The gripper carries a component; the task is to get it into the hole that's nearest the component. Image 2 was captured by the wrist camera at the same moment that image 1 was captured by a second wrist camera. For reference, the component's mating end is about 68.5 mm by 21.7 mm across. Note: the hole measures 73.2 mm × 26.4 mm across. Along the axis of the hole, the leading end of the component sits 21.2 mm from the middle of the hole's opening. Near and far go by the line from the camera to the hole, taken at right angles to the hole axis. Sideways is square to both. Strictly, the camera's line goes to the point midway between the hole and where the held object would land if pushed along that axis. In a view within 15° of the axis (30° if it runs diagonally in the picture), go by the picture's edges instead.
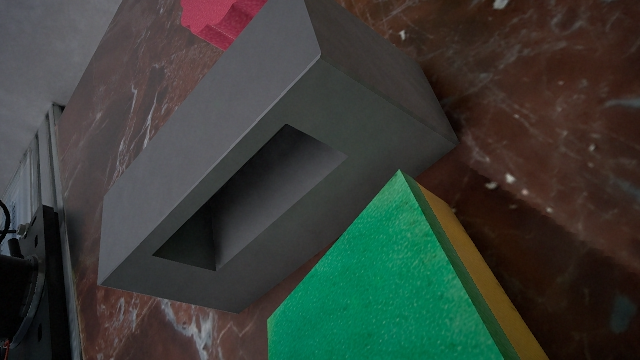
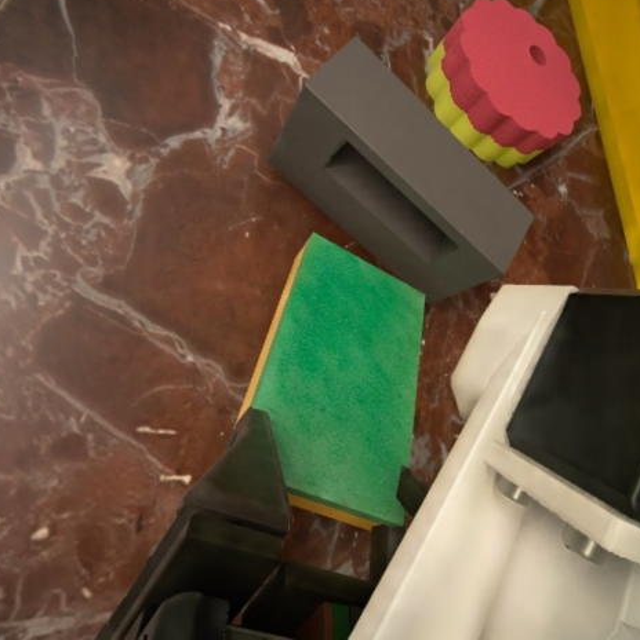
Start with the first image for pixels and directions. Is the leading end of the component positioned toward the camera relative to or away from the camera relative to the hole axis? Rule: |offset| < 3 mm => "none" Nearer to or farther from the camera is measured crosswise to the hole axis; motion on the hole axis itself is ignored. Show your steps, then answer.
The first image: leading end at x=354, y=263, hole at x=245, y=208
The second image: leading end at x=361, y=275, hole at x=389, y=206
Let g be the gap along the axis, d the offset away from the first image's camera, and s the offset to the right in the first image
s ≈ 31.1 mm
In the first image it looks 22.7 mm out along the axis: 0.79 g + 0.61 d - 0.07 s = 22.7
In the second image it looks 9.8 mm across the axis (right is positive): -0.77 d + 0.64 s = 9.8
Solving: g = 21.4 mm, d = 13.1 mm
Answer: Away

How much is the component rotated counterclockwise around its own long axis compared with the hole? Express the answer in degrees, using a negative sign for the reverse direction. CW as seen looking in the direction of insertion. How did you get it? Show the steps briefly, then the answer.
Across its leading end, its midline runs from x=292, y=331 to x=423, y=185
Matched to the hole, that would run from x=290, y=330 to x=425, y=187
So it's rolled about 1° counterclockwise
Answer: 1

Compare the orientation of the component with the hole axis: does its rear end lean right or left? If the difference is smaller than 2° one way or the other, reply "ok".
ok

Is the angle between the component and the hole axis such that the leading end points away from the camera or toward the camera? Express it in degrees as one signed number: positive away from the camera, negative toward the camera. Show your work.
If it were straight, the component would be seen about 60° from end-on
It's seen about 38° from end-on
Its rear end leans 60 - 38 = 22° toward the camera, so its leading end points away from the camera
Answer: 22

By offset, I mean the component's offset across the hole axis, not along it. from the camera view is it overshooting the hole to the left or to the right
to the right

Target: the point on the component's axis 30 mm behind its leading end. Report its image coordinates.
x=374, y=327

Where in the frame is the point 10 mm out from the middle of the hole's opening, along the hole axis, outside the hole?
x=248, y=233

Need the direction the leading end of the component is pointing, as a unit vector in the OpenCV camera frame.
[-0.12, -0.46, 0.88]

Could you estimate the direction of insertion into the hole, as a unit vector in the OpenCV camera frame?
[-0.20, -0.75, 0.63]

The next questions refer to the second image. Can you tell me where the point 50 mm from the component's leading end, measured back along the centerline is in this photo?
x=344, y=354

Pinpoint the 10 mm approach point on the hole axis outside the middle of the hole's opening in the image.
x=379, y=220

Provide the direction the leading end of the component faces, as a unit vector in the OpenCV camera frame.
[0.16, -0.77, 0.62]

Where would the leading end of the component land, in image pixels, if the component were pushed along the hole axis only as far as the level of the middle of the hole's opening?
x=381, y=248

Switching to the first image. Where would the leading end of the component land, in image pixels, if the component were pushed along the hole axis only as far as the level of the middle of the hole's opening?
x=339, y=211
